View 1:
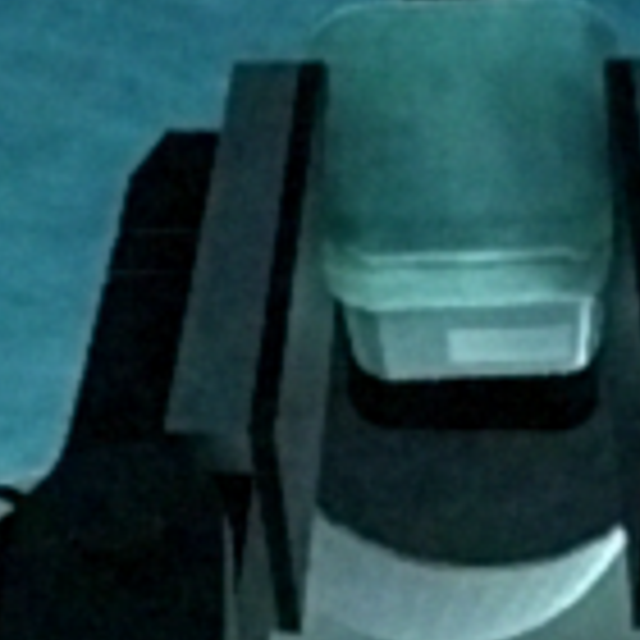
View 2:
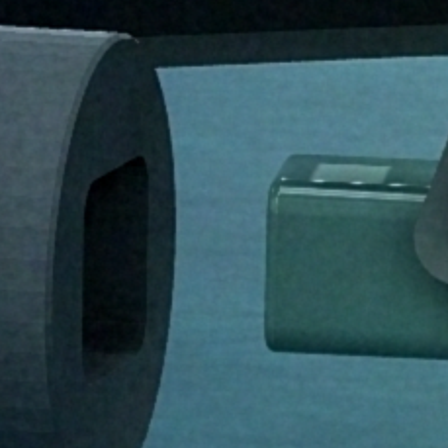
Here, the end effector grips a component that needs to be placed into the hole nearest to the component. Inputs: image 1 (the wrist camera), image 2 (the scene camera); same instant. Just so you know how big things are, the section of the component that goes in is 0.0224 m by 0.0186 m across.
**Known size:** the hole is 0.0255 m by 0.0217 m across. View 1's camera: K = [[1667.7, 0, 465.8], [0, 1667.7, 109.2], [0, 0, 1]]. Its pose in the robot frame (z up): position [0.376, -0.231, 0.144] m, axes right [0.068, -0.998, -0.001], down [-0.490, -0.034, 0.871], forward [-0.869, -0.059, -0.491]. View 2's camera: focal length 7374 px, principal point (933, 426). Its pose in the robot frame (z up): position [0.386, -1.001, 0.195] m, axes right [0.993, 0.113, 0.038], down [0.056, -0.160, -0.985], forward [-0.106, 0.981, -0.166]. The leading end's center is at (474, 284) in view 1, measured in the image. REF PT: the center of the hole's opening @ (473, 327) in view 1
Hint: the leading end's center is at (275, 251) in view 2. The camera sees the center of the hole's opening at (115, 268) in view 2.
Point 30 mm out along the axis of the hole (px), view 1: (514, 198)
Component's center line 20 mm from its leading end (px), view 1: (467, 187)
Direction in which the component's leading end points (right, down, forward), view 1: [0.03, 0.50, 0.87]
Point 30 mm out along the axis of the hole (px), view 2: (391, 286)
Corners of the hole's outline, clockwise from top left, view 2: (83, 186), (148, 150), (146, 348), (81, 391)
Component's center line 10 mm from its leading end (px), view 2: (369, 255)
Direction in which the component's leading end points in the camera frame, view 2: [-1.00, -0.05, 0.01]
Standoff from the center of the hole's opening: 16.8 mm
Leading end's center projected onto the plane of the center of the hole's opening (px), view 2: (120, 242)
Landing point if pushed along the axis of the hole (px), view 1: (454, 350)
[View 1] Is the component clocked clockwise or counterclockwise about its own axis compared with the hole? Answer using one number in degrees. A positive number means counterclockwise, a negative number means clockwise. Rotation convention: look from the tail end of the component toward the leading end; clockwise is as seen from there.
0.4
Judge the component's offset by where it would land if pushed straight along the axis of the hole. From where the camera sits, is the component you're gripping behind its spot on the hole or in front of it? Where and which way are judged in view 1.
In front
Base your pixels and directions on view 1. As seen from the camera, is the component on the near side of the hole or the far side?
near
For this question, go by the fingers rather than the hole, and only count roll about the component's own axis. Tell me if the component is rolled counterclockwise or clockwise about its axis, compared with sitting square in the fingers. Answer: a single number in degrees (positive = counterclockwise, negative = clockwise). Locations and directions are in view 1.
1.7
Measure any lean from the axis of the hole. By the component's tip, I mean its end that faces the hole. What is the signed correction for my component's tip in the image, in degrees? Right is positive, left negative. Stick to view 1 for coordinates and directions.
-8.2°
